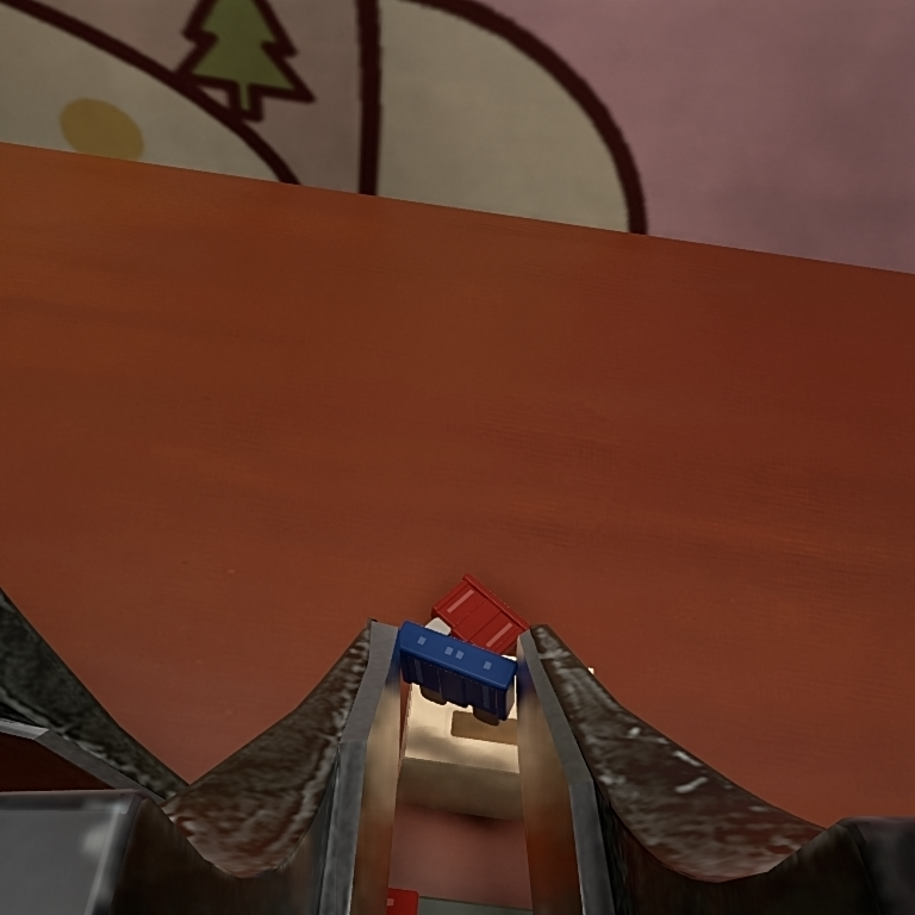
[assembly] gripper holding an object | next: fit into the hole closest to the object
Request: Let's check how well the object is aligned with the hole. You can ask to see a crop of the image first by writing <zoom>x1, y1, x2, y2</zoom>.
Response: <zoom>250, 500, 620, 870</zoom>
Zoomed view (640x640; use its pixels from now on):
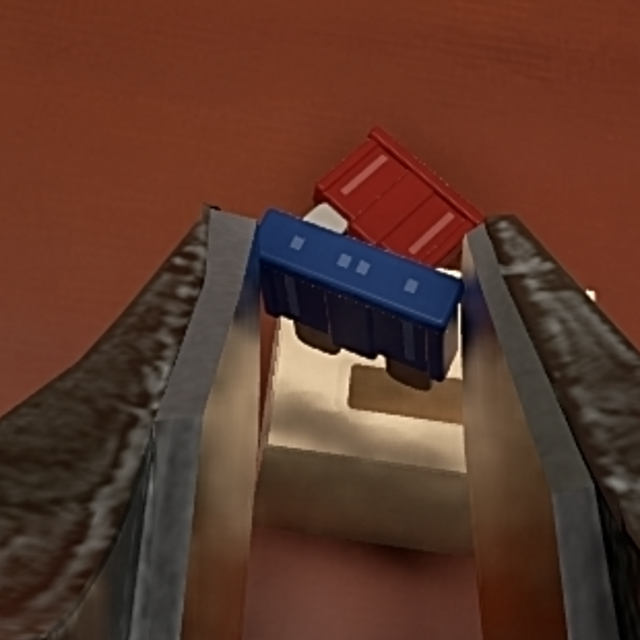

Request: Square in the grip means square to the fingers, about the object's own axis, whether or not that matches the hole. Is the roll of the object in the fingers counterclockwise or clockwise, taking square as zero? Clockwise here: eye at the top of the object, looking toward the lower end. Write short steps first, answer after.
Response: Across its lower end, its midline runs from [298, 339] to [432, 392]
Square in the fingers, that would run from [291, 367] to [437, 363]
So it's rolled about 25° clockwise
Answer: Clockwise

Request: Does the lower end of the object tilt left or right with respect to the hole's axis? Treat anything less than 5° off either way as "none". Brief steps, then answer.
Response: Lower end at [364, 365]
10 mm back along its center line: [359, 316]
If it were straight, that would be at [378, 316]
The difference has a component of 18.1 px left
At about 10.88 px/mm, that's 18.1 / 10.88 = 1.7 mm
Its top leans asin(1.7 / 10) = 10° that way, so its lower end points right
Answer: Right

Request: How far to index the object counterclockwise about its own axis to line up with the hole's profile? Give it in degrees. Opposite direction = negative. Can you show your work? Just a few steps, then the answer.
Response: Across its lower end, its midline runs from [298, 339] to [432, 392]
Matched to the hole, that would run from [291, 360] to [437, 370]
So it's rolled about 19° clockwise
Answer: 19

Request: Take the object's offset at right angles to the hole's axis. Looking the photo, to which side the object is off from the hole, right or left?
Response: Left

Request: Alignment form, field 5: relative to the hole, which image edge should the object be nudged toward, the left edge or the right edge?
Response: Right edge

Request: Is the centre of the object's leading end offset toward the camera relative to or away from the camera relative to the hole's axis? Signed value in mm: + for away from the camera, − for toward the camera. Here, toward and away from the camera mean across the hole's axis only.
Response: -7.3

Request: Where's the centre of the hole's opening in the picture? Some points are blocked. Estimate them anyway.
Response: [439, 398]

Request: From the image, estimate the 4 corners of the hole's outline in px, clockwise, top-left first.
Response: [351, 362], [530, 388], [528, 434], [346, 408]

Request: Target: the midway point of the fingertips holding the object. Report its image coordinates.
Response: [354, 204]

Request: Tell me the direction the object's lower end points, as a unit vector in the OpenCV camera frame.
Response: [0.05, 0.65, 0.76]

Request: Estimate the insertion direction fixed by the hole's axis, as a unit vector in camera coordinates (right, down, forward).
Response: [-0.12, 0.64, 0.75]

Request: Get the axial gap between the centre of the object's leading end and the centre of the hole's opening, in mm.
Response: 15.8

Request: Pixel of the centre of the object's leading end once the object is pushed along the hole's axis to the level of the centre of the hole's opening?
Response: [345, 433]

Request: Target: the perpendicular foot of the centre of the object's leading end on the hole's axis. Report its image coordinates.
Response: [465, 329]
